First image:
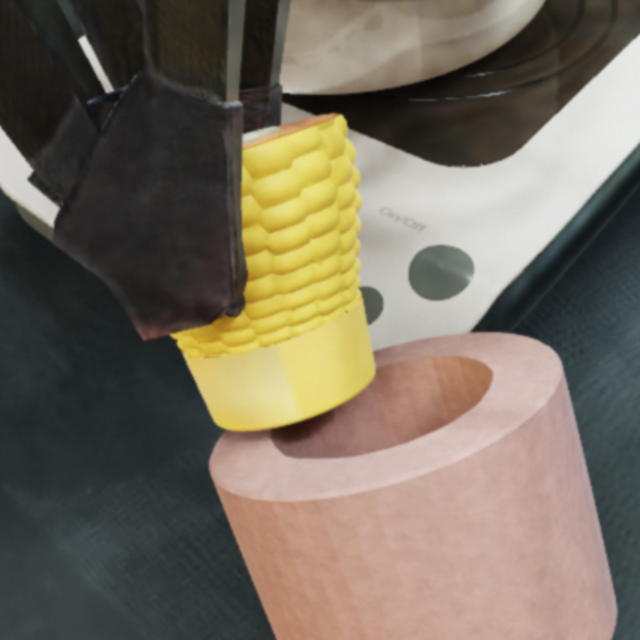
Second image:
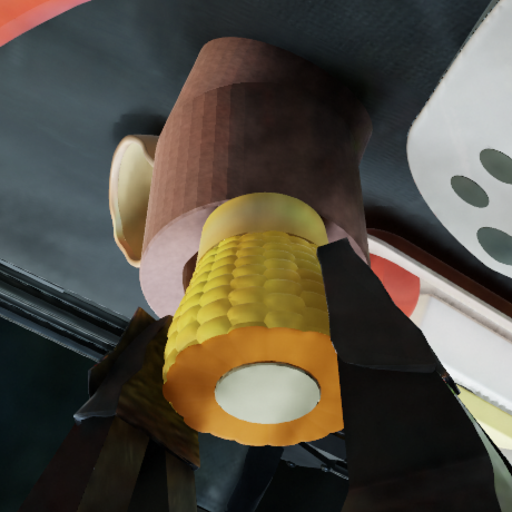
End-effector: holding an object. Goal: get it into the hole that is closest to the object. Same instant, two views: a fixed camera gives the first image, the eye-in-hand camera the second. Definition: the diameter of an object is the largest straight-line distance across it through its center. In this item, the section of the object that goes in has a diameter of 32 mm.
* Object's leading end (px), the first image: [295, 395]
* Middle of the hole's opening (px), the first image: [381, 403]
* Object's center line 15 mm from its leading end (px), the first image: [265, 304]
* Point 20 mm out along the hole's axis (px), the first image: [339, 271]
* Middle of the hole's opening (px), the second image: [254, 284]
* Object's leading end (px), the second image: [263, 235]
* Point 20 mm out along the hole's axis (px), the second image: [253, 356]
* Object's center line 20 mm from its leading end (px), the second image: [265, 309]
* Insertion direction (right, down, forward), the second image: [0.06, -0.70, 0.71]
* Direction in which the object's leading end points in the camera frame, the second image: [0.05, -0.70, 0.71]
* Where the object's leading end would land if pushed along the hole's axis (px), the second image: [263, 231]
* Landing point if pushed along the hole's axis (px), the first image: [297, 402]

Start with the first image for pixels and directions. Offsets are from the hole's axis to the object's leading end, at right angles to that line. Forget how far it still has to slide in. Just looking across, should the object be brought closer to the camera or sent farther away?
closer

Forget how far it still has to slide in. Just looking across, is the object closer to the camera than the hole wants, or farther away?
farther away

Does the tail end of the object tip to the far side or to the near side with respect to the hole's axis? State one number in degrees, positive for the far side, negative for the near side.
0

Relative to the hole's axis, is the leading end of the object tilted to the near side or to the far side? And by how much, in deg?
0°

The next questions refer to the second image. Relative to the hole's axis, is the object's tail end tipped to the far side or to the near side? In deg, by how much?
0°

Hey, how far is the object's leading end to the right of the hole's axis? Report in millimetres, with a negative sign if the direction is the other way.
+2

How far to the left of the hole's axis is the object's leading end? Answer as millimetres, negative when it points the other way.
-2
